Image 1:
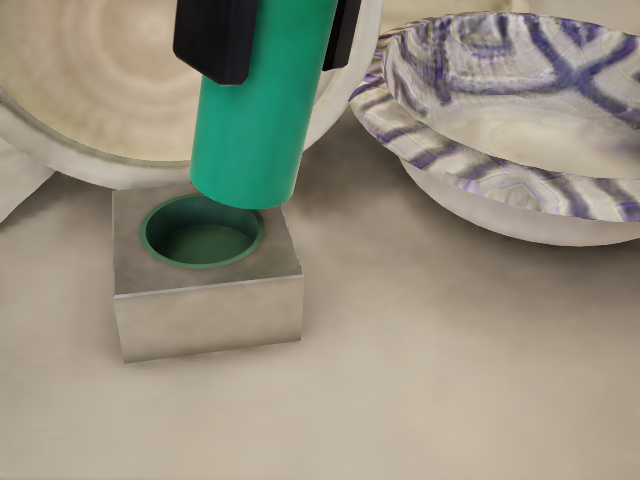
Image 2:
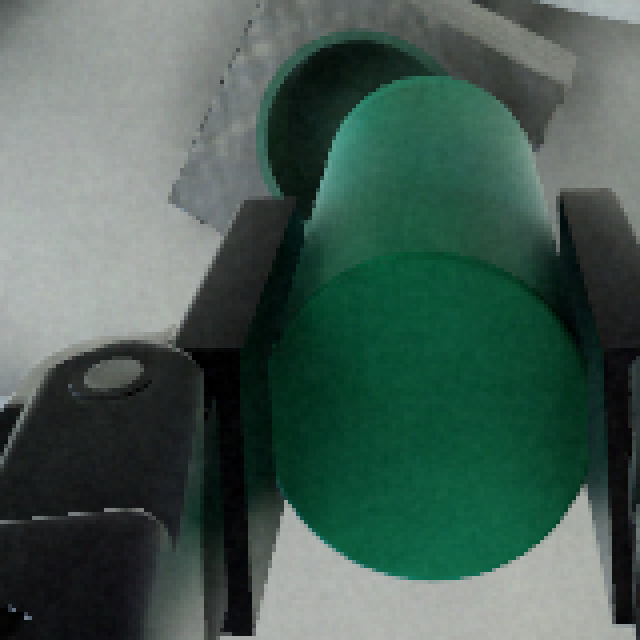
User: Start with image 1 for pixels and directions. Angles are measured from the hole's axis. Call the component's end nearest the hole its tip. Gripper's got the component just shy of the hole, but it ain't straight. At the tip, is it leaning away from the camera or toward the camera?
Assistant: Toward
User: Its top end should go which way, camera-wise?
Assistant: Toward the camera.
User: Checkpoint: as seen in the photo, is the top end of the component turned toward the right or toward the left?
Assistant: right
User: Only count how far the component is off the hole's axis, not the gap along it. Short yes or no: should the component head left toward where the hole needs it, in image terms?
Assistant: Yes
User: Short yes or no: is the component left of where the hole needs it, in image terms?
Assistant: No
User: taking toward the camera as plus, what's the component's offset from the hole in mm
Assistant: -6 mm
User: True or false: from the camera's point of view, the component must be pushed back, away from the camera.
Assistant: False
